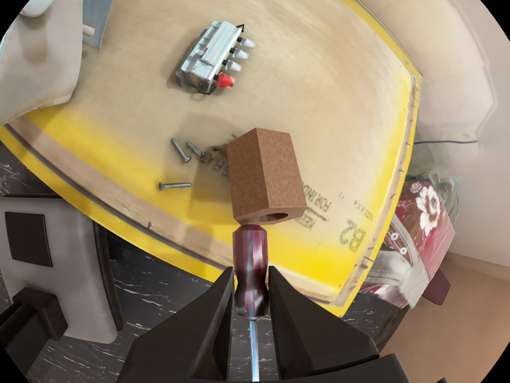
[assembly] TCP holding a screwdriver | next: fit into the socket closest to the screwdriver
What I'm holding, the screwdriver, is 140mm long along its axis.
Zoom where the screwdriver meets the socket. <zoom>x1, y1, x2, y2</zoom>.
<zoom>160, 190, 350, 380</zoom>
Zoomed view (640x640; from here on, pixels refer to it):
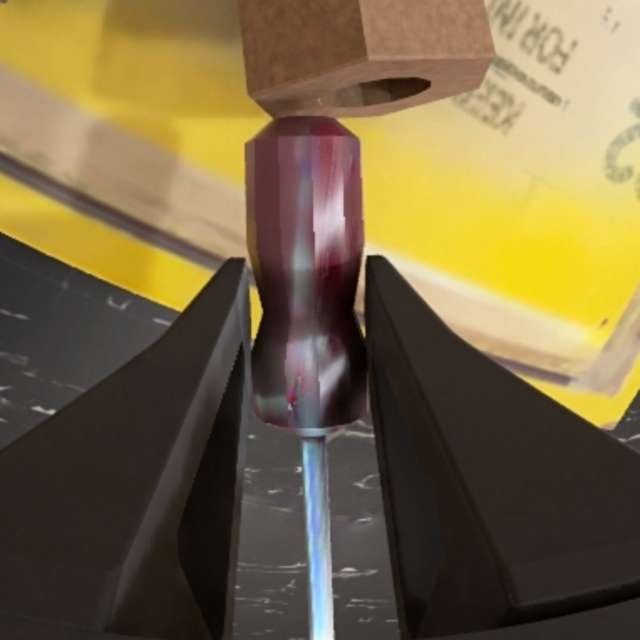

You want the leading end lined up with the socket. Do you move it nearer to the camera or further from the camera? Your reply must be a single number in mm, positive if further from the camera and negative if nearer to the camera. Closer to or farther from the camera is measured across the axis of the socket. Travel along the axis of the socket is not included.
+3.3

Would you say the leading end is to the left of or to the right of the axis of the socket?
Left

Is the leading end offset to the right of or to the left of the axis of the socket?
Left

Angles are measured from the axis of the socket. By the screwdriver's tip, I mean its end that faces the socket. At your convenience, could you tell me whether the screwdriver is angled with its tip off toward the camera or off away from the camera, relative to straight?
Toward

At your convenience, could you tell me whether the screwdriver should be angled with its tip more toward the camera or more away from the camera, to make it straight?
Away
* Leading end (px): [302, 120]
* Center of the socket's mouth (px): [375, 93]
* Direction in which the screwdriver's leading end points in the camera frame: [-0.03, -0.95, 0.31]
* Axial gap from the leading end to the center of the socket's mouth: 3.7 mm
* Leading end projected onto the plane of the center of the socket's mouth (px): [300, 100]
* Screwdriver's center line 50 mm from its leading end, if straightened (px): [340, 397]
